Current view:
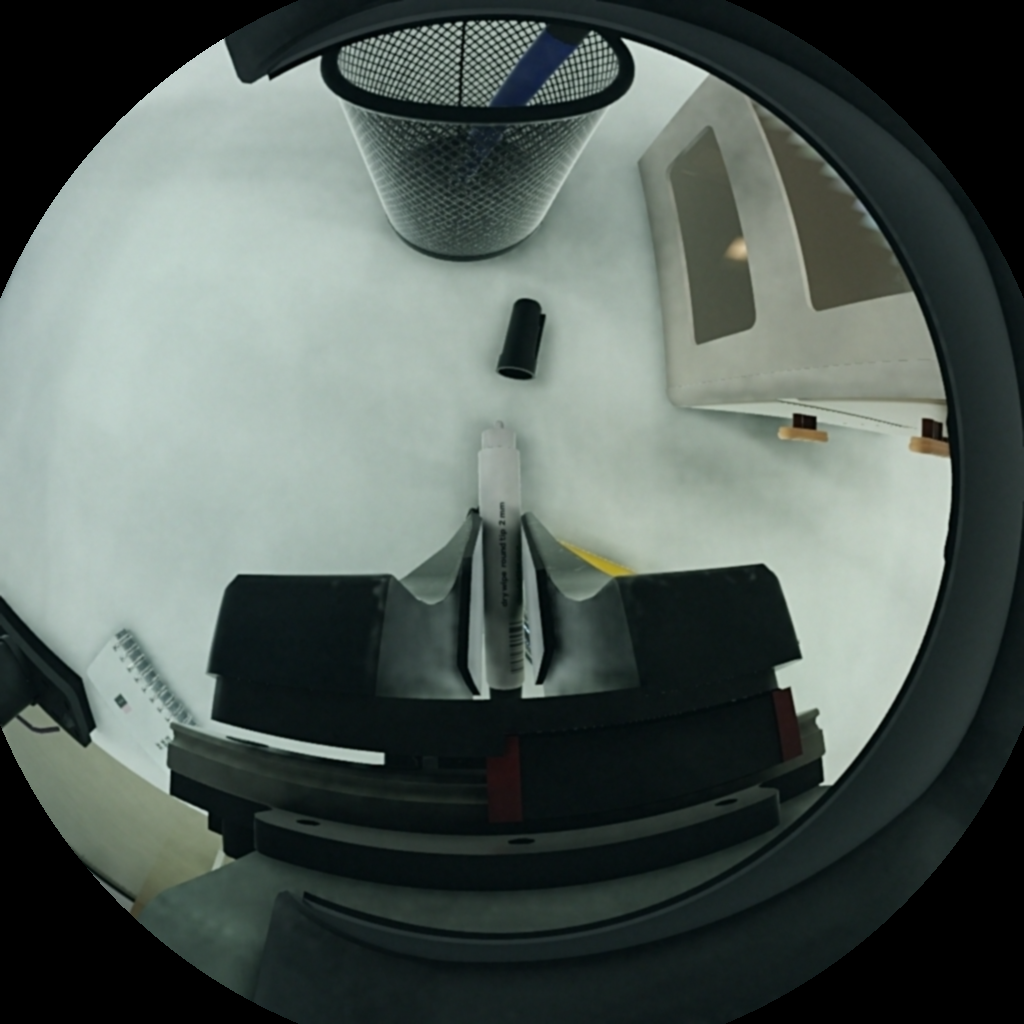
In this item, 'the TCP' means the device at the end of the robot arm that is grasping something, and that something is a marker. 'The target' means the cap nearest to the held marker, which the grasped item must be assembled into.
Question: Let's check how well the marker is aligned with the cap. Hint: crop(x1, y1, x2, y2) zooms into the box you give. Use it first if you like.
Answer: crop(390, 350, 620, 580)
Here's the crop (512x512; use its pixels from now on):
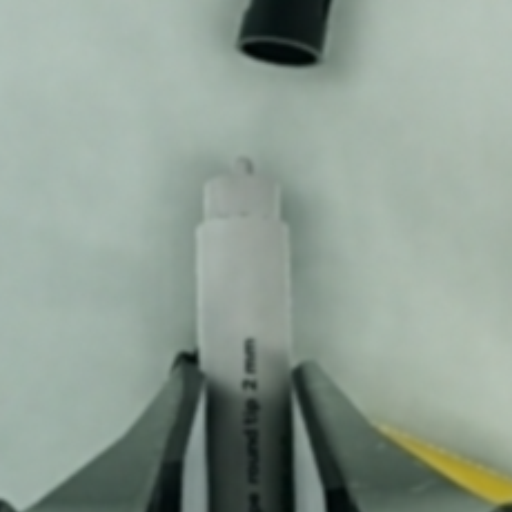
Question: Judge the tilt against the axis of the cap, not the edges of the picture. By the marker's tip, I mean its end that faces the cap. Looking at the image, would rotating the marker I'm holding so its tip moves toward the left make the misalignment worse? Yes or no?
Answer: Yes
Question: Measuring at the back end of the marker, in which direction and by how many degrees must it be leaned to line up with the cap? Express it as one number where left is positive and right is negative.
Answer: +10°
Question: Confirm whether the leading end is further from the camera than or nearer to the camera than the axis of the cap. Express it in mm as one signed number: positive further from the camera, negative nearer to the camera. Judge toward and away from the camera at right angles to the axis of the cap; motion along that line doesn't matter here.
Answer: -1.4
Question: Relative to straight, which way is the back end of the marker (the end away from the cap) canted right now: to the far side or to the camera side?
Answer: Camera side
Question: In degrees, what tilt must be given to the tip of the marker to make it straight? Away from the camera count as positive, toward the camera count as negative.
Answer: -10°
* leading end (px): (242, 157)
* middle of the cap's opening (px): (279, 53)
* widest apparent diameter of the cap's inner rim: 77 px
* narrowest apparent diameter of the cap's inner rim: 23 px
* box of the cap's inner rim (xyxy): [241, 40, 317, 65]
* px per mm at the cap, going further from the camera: 1.6
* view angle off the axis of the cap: 73°
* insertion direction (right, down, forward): [0.16, -0.99, -0.05]
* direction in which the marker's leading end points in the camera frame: [-0.03, -0.99, 0.11]
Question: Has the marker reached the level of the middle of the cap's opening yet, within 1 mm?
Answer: no
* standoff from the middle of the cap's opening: 20.6 mm
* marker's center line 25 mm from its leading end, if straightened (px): (219, 296)
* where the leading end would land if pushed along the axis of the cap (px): (261, 48)
